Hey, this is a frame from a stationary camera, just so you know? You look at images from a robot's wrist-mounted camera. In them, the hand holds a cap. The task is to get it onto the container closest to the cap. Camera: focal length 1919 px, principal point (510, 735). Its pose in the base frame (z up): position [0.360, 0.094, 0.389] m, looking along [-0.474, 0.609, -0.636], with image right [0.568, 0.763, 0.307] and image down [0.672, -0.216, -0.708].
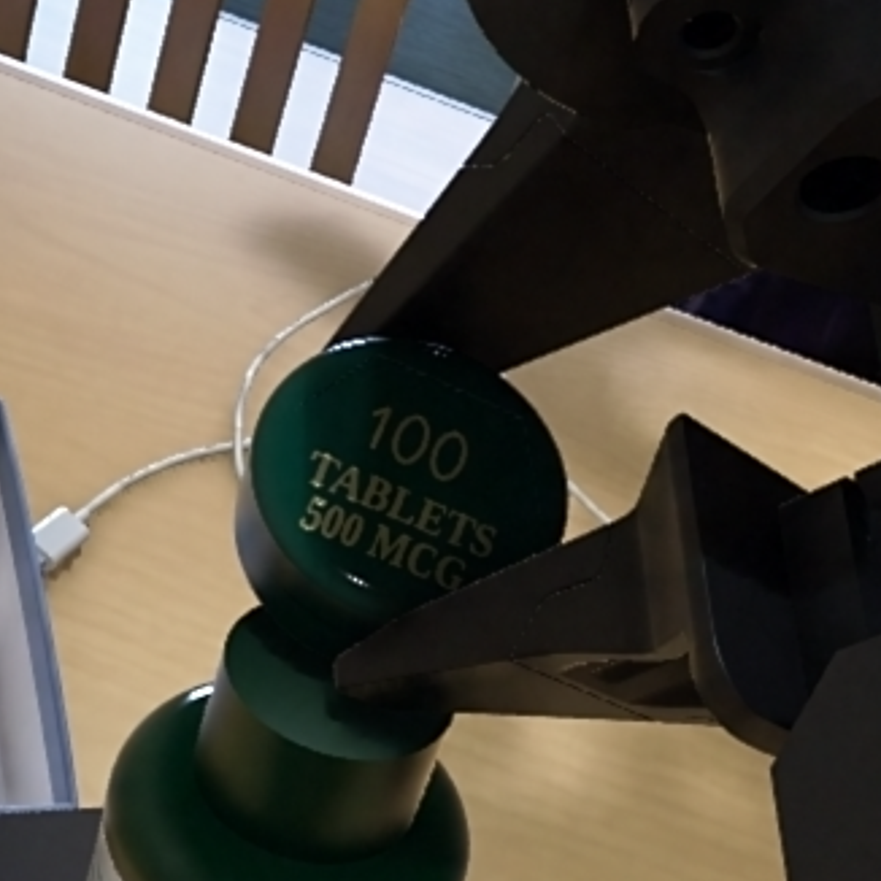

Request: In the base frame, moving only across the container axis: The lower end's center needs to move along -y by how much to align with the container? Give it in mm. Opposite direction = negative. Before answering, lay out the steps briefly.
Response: Move right ≈ 0.4 mm, along [0.71, 0.71, 0.00]
Move farther from the camera ≈ -12.1 mm, along [-0.71, 0.71, 0.00]
y: 0.4 × 0.71 + -12.1 × 0.71 = -8.3 mm
Answer: 8.3
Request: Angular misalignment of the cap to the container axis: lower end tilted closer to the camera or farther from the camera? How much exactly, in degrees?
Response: 23° farther
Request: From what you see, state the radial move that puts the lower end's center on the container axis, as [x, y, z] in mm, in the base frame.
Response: [8.8, -8.3, 0.0]
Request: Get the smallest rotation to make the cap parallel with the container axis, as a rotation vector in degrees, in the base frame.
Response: [-15, -18, 0]
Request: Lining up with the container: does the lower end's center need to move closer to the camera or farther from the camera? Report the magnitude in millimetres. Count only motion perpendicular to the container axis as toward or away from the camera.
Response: 12.1 mm closer
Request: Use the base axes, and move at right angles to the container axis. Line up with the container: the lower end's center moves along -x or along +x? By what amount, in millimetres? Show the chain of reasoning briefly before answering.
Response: Move right ≈ 0.4 mm, along [0.71, 0.71, 0.00]
Move farther from the camera ≈ -12.1 mm, along [-0.71, 0.71, 0.00]
x: 0.4 × 0.71 + -12.1 × -0.71 = 8.9 mm
Answer: 8.9 mm +x
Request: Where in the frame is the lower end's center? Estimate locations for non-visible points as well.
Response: (385, 539)
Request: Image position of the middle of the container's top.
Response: (341, 674)
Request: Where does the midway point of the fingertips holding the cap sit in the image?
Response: (354, 546)
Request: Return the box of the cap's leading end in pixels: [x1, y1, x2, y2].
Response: [233, 407, 531, 678]
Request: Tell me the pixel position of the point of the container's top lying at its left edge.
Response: (226, 634)
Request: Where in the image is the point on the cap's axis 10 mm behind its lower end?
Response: (402, 501)
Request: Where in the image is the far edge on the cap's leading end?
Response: (429, 420)
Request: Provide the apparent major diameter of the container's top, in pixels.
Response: 242
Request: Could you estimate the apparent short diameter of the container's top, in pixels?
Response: 153
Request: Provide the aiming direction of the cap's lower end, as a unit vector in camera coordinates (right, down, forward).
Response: [-0.27, 0.39, 0.88]
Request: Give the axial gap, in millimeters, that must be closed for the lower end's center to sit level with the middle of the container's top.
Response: 13.9 mm
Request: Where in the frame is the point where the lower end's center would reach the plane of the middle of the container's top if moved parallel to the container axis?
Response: (357, 619)
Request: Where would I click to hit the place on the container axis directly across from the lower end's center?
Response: (369, 593)
